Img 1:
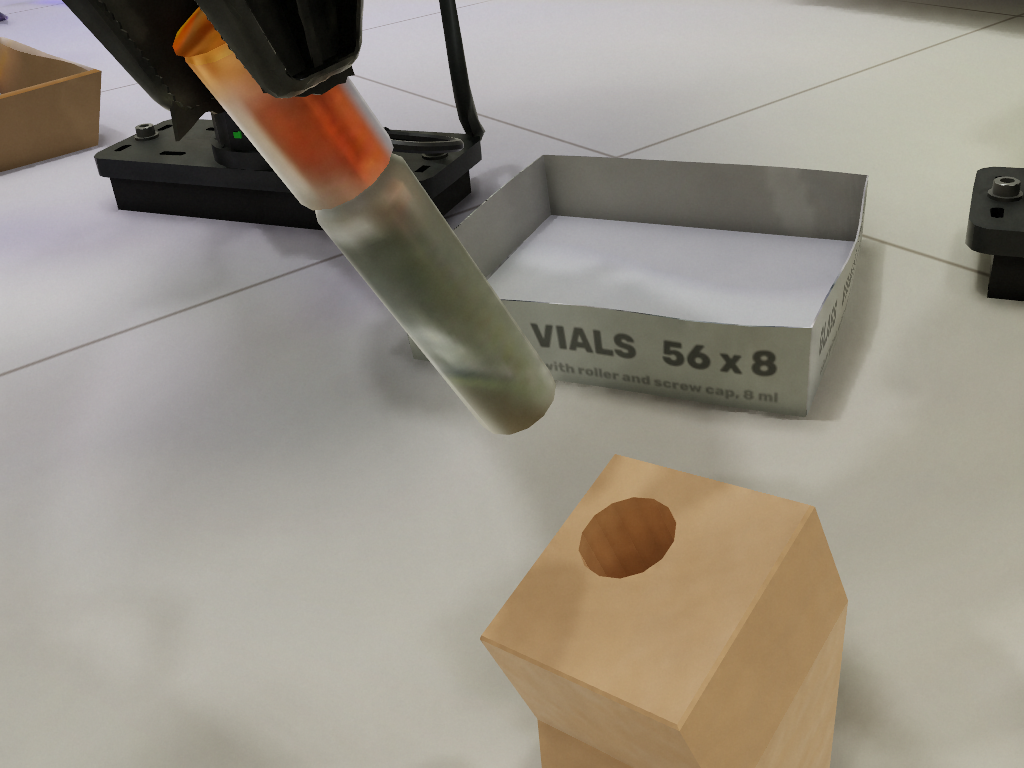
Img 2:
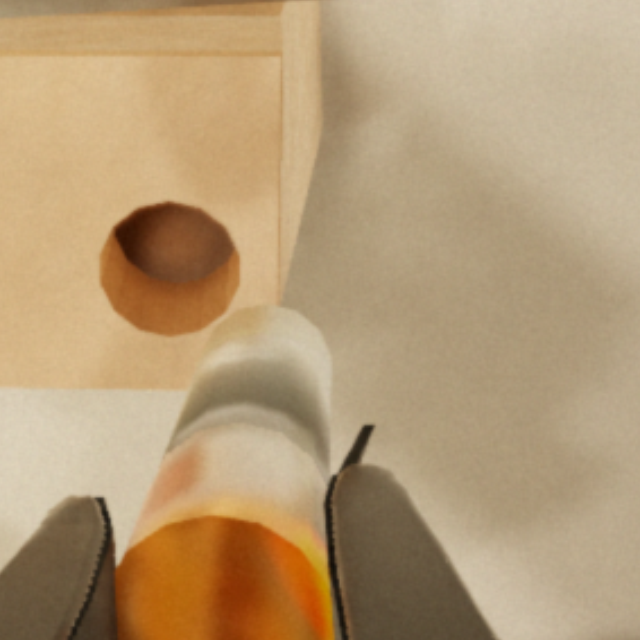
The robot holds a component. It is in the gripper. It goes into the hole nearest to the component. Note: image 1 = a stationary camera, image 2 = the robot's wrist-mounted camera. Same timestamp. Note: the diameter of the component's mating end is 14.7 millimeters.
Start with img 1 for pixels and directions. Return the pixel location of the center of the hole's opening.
(626, 536)

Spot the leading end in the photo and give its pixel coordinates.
(518, 402)

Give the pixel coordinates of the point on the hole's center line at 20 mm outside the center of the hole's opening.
(587, 461)

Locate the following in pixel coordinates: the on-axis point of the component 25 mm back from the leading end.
(448, 307)

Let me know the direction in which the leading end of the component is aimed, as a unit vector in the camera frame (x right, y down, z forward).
[0.44, 0.59, 0.68]

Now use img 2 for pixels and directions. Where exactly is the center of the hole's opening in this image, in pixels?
(169, 270)

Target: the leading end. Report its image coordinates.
(266, 366)

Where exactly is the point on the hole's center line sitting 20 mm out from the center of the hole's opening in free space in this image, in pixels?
(161, 322)

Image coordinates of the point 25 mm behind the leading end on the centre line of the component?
(255, 423)

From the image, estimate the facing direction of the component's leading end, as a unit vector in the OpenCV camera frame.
[0.12, -0.17, 0.98]

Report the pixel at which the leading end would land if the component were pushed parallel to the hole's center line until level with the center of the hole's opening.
(265, 285)

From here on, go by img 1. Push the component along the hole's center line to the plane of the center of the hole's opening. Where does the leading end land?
(579, 511)

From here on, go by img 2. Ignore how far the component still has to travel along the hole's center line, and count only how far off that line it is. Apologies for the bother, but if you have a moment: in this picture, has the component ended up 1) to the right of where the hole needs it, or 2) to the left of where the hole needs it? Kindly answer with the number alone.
1

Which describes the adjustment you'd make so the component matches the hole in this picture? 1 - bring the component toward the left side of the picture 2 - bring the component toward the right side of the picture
1

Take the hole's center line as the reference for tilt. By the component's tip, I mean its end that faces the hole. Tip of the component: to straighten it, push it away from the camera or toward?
Toward

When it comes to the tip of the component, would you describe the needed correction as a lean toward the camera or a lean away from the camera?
Toward

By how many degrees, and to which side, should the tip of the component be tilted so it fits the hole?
3° to the left

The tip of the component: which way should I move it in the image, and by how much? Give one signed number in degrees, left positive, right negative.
3°

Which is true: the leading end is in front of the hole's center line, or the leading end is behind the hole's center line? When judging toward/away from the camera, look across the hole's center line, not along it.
Behind
